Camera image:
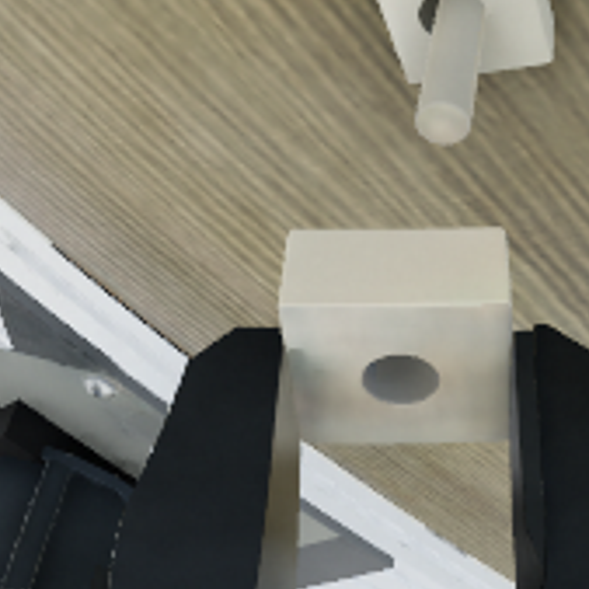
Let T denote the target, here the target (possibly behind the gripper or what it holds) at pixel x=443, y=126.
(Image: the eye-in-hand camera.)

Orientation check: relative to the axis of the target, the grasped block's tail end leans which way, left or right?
right

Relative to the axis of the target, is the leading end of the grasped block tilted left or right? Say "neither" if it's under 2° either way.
left

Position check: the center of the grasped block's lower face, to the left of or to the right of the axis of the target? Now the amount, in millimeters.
1.9 mm left

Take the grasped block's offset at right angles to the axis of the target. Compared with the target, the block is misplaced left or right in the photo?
Left

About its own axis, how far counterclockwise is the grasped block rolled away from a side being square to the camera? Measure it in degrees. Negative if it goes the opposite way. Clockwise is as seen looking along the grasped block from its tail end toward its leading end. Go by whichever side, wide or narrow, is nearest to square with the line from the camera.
3.3

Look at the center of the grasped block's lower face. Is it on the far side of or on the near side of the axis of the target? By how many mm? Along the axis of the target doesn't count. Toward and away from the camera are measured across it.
5.9 mm to the far side

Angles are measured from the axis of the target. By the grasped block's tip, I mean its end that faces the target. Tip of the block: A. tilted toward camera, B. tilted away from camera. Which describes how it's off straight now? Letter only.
B

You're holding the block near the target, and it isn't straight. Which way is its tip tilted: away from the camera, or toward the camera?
away

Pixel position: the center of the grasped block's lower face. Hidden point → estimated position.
[400, 301]

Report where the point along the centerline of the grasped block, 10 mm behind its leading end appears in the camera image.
[400, 353]

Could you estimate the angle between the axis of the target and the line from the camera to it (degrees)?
40.3

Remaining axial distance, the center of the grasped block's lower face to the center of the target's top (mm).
33.3 mm

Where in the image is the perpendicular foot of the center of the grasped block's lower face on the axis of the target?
[418, 277]

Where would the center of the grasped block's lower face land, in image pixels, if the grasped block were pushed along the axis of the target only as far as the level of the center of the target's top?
[426, 150]
